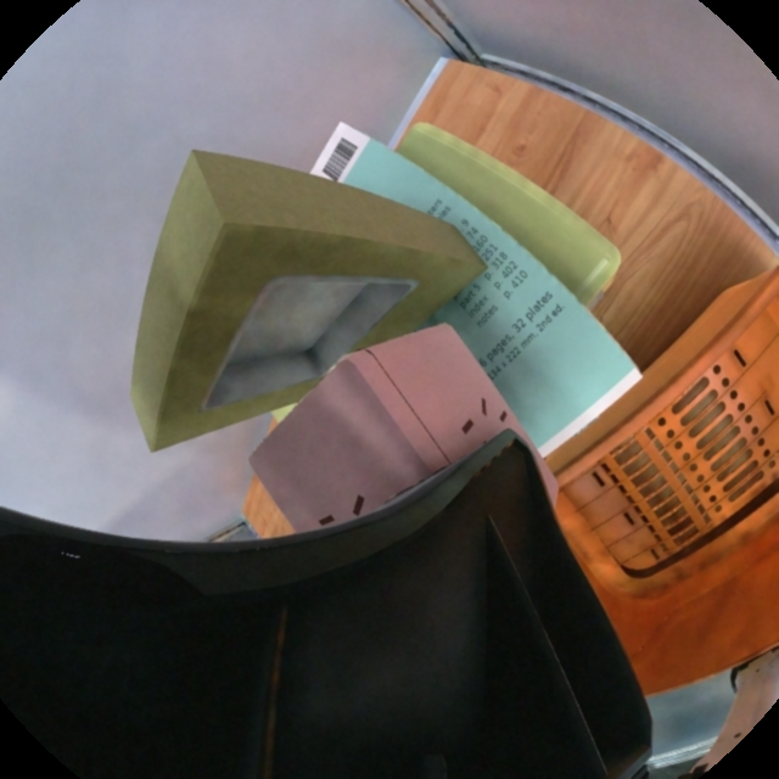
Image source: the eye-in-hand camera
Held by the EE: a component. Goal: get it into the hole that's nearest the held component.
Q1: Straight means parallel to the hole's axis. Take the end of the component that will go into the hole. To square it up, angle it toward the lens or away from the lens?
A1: Away from the lens

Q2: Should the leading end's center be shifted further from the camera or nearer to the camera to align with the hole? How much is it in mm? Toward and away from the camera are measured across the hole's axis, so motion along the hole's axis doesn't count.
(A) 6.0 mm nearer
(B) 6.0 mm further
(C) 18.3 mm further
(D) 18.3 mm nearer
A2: B

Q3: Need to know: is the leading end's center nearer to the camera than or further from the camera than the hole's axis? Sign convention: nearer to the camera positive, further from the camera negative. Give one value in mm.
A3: 6.0

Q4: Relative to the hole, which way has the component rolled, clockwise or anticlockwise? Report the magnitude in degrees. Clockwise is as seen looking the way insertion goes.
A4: 2° clockwise

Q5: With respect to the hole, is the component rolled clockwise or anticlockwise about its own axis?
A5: Clockwise

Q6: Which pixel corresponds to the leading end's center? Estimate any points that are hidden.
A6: (346, 386)

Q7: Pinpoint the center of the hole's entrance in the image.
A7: (306, 345)

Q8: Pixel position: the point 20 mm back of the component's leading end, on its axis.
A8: (383, 438)

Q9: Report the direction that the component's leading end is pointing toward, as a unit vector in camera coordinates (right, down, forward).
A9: [-0.58, -0.81, 0.07]

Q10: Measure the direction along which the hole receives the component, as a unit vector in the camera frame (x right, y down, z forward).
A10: [-0.52, -0.84, 0.14]

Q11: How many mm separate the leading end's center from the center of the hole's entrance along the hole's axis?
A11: 21.2 mm

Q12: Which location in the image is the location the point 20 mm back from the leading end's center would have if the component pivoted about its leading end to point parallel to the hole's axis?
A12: (379, 441)

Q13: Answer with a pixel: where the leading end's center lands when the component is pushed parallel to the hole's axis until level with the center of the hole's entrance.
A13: (315, 332)
